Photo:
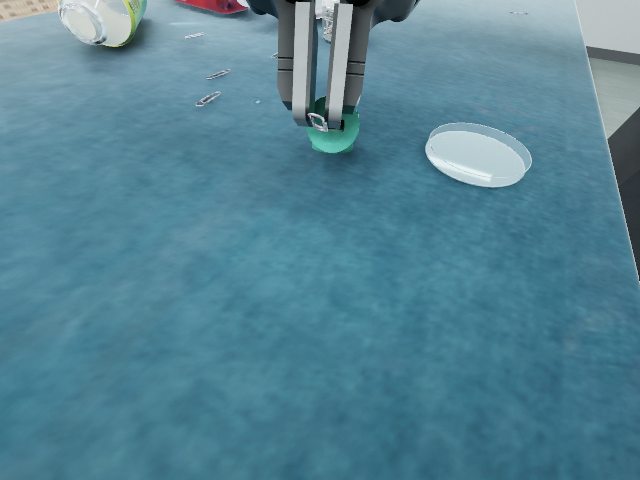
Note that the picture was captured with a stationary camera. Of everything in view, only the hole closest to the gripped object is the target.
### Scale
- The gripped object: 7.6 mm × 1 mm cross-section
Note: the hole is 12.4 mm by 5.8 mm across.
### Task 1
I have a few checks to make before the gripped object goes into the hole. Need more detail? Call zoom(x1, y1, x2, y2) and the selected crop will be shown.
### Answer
zoom(270, 80, 370, 180)
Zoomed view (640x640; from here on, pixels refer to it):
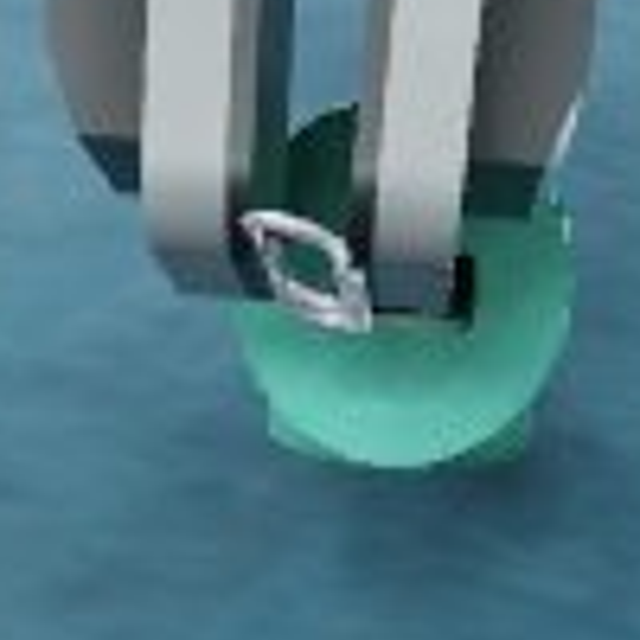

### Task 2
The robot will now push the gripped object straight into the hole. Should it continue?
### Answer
No. Tilt the gripped object's back end 13 degrees down in the image, pivoting on its leading end. Roll it 13 degrees counterclockwise, as seen from its back end. Move the gripped object 5.6 mm right and 1.8 mm up in the image. Then guide it straight in.

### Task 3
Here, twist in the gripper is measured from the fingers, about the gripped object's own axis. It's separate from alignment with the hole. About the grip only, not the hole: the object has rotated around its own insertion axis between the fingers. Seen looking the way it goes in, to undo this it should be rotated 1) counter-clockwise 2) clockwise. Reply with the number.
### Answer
1

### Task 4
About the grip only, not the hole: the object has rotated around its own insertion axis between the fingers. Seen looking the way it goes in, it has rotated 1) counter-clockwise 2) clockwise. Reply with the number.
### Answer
2

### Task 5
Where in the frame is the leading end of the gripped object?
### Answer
(325, 318)

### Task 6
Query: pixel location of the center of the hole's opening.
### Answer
(400, 289)

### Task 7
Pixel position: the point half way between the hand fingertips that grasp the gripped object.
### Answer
(318, 155)

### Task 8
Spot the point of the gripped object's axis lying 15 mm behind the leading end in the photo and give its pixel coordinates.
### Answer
(312, 276)

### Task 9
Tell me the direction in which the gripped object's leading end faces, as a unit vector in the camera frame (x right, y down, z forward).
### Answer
[0.06, -0.24, 0.97]

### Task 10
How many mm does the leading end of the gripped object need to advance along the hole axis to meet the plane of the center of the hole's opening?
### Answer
Hard to tell when looking along the axis: roughly 0 to 13 mm. A look from the side would help.

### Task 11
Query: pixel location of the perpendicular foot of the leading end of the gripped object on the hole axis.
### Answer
(398, 293)

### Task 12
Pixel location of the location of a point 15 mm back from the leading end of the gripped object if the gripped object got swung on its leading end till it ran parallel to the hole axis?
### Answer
(311, 332)

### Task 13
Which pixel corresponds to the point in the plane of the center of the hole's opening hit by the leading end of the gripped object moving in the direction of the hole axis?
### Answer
(330, 313)

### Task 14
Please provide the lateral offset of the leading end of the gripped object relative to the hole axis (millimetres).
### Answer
5.9
